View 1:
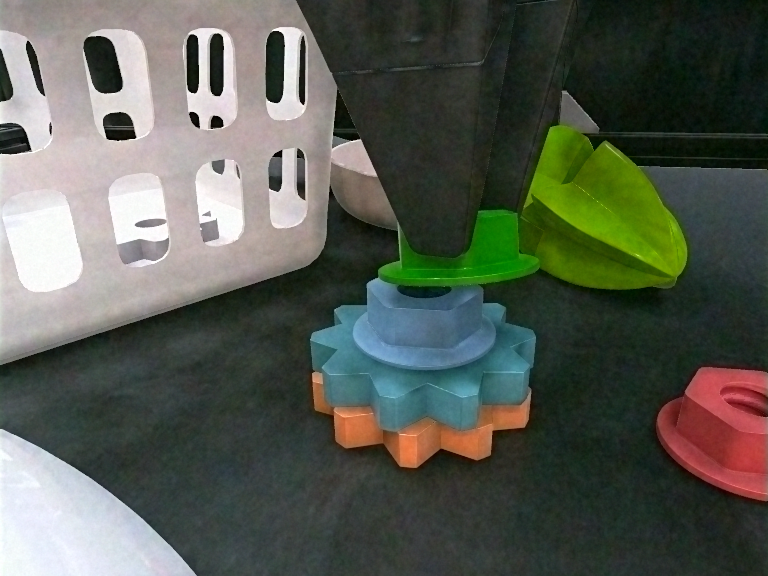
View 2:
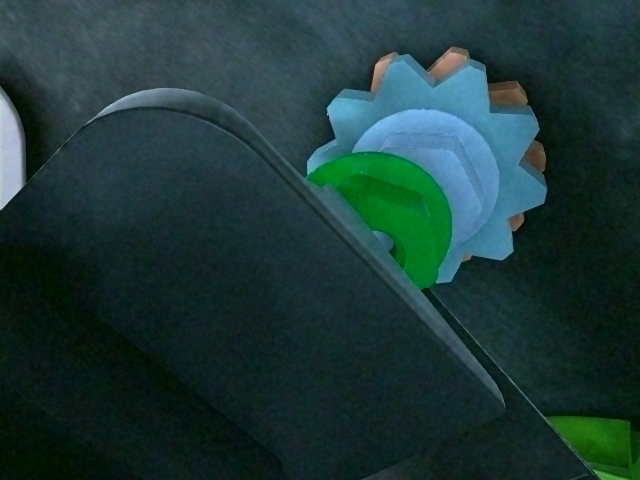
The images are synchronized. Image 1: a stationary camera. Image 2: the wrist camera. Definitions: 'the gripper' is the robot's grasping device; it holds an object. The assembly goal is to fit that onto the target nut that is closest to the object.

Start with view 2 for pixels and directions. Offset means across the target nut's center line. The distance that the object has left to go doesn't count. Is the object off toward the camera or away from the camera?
away from the camera
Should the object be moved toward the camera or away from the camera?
toward the camera
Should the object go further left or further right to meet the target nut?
right
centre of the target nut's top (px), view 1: (424, 286)
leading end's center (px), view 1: (457, 272)
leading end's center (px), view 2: (366, 229)
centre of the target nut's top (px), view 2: (414, 204)
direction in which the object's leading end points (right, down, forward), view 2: [0.01, -0.47, 0.88]
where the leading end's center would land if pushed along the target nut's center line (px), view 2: (371, 217)
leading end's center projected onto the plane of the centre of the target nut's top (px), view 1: (456, 298)
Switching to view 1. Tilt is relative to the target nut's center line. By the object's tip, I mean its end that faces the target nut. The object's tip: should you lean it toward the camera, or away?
away
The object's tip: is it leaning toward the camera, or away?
toward
